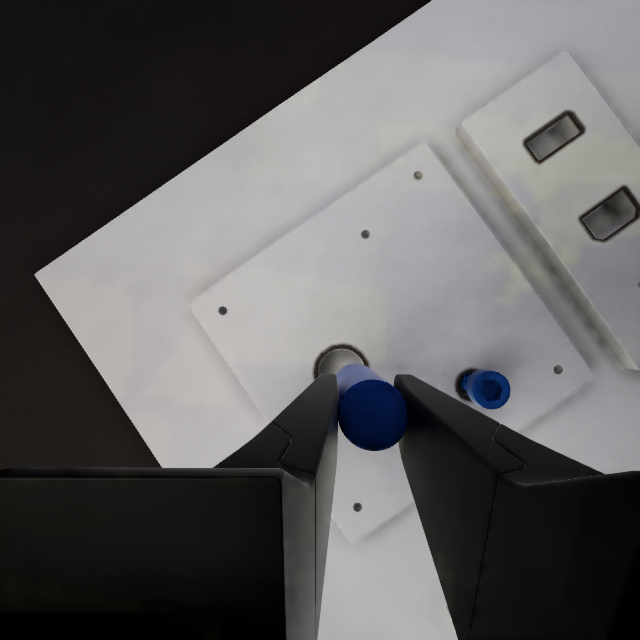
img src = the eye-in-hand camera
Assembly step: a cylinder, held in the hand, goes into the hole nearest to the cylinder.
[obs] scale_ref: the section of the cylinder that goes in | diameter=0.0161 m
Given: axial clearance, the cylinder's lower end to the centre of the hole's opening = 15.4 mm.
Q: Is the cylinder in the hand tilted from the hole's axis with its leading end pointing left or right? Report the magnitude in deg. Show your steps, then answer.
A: Leading end at [356, 386]
30 mm back along its center line: [365, 401]
If it were straight, that would be at [363, 402]
The difference has a component of 1.2 px right
At about 3.76 px/mm, that's 1.2 / 3.76 = 0.3 mm
Its rear end leans asin(0.3 / 30) = 1° that way, so its leading end points left
Answer: 1° left
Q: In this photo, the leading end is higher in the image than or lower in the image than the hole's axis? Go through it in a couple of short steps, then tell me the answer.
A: Leading end at [356, 386], hole at [341, 372]
Gap along the axis ≈ 15.4 mm
Pushed straight in, it lands at [353, 381]
Its miss has a component of 8.8 px down in the image
Scale that way ≈ 2.65 px/mm
Offset = 8.8 / 2.65 = 3.3 mm
Answer: Lower
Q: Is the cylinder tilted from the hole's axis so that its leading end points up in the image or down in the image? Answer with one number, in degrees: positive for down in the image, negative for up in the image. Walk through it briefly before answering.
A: Leading end at [356, 386]
30 mm back along its center line: [365, 401]
If it were straight, that would be at [363, 402]
The difference has a component of 1.0 px up in the image
At about 3.77 px/mm, that's 1.0 / 3.77 = 0.3 mm
Its rear end leans asin(0.3 / 30) = 1° that way, so its leading end points down in the image
Answer: +1
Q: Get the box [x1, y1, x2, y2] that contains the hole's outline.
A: [317, 348, 365, 396]
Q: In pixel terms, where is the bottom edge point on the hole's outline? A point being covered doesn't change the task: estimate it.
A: [341, 396]
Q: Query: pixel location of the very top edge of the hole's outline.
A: [341, 348]
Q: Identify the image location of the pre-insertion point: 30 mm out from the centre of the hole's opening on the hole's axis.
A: [344, 382]
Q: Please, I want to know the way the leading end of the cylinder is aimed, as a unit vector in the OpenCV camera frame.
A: [0.01, 0.04, 1.00]
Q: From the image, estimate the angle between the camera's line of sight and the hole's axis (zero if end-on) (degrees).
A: 6
